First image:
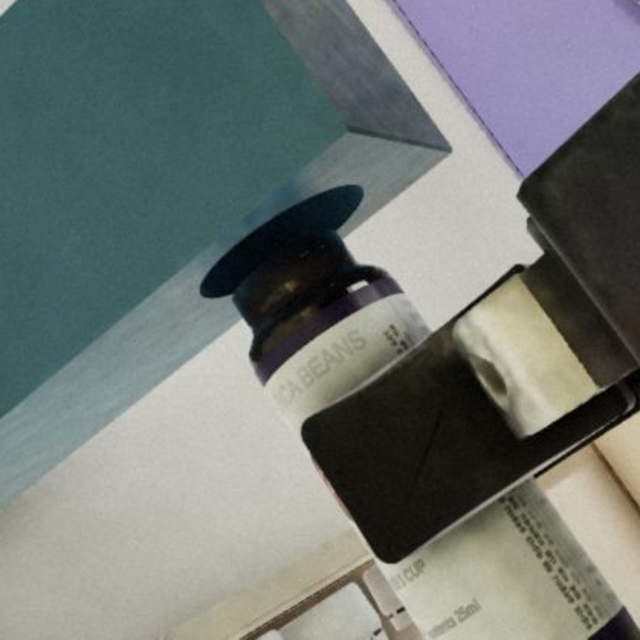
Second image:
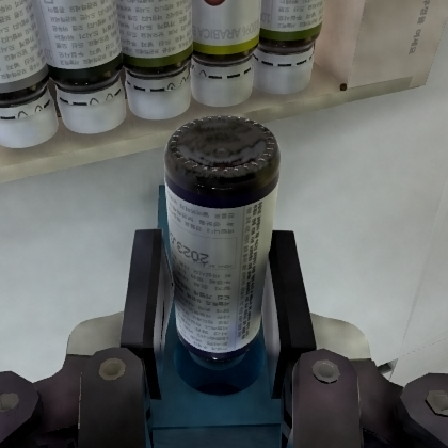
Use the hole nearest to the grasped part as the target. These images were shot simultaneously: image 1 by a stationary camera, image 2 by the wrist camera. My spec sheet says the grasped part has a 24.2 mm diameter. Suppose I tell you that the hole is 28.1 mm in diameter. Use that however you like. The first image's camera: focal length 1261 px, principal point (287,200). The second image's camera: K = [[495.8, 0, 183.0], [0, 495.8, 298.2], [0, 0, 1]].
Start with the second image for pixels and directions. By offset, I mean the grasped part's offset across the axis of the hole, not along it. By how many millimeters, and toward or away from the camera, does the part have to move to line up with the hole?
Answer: 1.9 mm toward the camera.

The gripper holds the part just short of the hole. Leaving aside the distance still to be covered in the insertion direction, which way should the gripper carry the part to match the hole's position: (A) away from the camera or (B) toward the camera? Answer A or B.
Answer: B

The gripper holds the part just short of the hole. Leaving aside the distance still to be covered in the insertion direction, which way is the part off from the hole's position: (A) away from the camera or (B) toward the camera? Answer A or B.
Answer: A
